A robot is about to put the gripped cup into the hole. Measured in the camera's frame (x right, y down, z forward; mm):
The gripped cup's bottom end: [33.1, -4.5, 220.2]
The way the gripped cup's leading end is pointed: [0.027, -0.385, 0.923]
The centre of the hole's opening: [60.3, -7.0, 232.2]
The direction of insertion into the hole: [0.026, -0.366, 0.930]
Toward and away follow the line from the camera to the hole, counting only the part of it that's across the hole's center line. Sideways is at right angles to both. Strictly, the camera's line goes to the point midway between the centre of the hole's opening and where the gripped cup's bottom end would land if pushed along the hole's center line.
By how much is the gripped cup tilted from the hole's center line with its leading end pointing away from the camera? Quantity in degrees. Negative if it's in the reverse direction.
-1
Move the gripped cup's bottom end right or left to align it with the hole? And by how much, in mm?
Right, 22.8 mm
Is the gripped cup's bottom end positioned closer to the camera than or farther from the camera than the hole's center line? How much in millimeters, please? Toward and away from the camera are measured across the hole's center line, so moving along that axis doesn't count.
Closer, 14.4 mm
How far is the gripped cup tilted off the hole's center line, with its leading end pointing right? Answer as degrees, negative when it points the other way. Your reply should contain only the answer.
+1
